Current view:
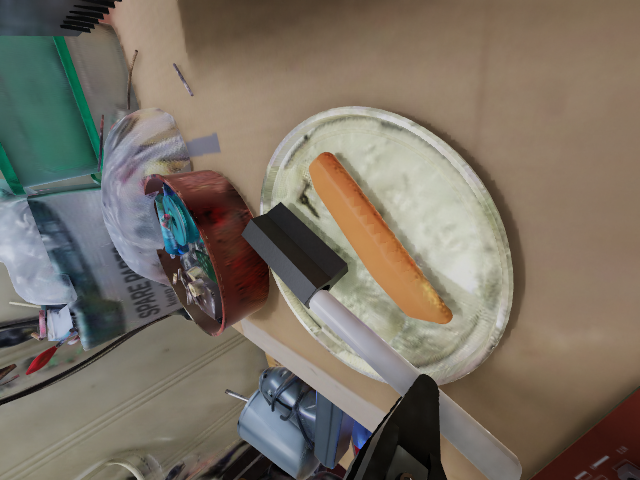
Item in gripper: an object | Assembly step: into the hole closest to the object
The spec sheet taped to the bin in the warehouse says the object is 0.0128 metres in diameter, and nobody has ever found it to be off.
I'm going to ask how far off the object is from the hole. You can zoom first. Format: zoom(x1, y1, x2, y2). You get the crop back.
zoom(260, 250, 390, 380)
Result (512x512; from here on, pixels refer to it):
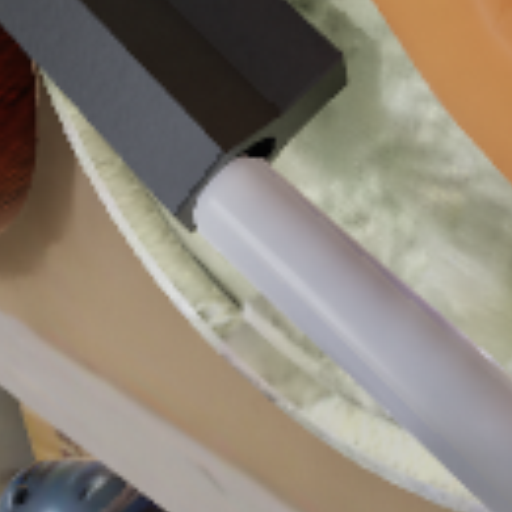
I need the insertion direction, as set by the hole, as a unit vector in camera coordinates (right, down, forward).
[-0.67, -0.63, 0.40]
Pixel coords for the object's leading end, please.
x=221, y=187
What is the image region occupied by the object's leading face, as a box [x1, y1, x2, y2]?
[189, 151, 253, 223]
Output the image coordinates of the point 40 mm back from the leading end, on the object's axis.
x=464, y=408
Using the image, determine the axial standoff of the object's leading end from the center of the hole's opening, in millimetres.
1.5 mm
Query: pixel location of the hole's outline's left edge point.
x=200, y=211
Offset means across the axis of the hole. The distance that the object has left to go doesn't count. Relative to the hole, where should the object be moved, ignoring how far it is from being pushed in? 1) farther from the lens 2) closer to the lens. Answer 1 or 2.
1
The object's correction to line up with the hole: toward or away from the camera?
Away
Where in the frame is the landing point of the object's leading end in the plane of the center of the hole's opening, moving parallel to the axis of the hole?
x=214, y=179
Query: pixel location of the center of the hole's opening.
x=238, y=174
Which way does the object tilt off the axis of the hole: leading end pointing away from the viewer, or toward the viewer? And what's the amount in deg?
Away, 3.5°
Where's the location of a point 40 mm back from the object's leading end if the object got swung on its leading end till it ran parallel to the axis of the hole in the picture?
x=447, y=428
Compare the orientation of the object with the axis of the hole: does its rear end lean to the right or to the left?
Right
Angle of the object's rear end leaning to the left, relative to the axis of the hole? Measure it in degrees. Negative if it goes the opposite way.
-4.4
